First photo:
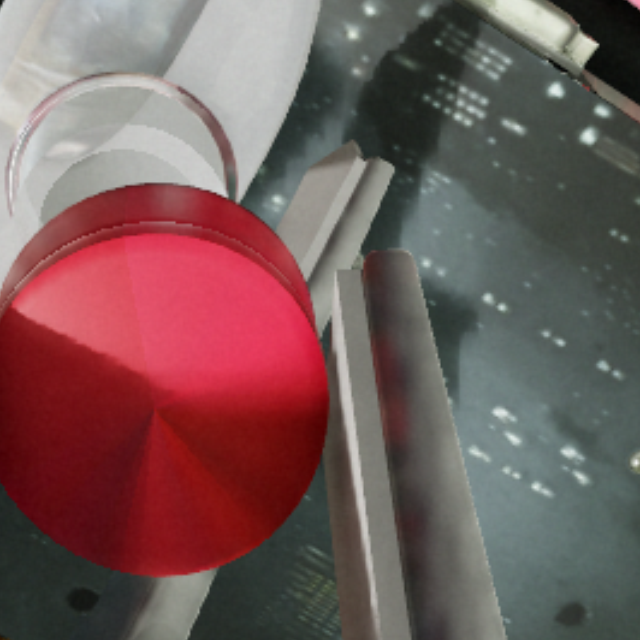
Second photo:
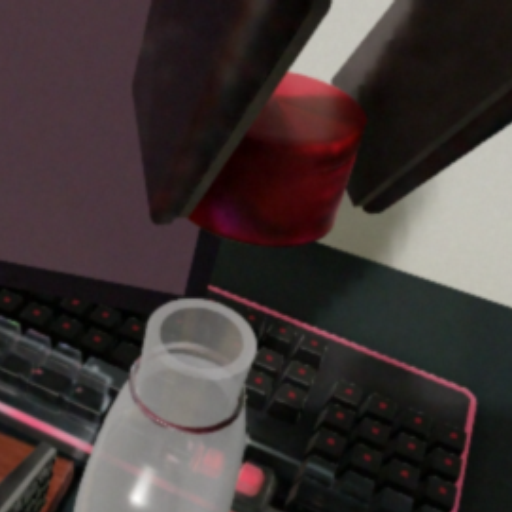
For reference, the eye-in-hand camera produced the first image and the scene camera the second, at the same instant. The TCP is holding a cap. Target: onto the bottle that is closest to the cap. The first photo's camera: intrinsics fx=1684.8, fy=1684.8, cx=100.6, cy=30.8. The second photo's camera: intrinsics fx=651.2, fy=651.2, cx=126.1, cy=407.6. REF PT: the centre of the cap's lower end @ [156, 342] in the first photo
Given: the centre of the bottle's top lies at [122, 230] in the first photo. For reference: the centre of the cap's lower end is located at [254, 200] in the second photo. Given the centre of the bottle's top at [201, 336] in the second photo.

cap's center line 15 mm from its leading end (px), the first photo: [155, 397]
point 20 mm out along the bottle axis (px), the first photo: [122, 293]
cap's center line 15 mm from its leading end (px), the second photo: [273, 118]
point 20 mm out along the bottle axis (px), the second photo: [221, 266]
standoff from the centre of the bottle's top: 34.8 mm
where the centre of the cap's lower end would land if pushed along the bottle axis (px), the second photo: [213, 333]
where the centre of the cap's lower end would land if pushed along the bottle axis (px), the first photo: [149, 224]

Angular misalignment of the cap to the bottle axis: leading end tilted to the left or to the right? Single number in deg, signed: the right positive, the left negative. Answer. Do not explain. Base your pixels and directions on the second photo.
4

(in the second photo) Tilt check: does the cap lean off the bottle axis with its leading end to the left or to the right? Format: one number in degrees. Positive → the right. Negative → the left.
4

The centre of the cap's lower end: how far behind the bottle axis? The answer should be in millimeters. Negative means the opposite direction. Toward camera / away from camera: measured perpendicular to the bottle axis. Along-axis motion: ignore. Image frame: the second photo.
2.0

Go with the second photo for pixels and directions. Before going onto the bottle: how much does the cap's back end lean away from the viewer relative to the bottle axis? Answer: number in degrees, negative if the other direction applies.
3
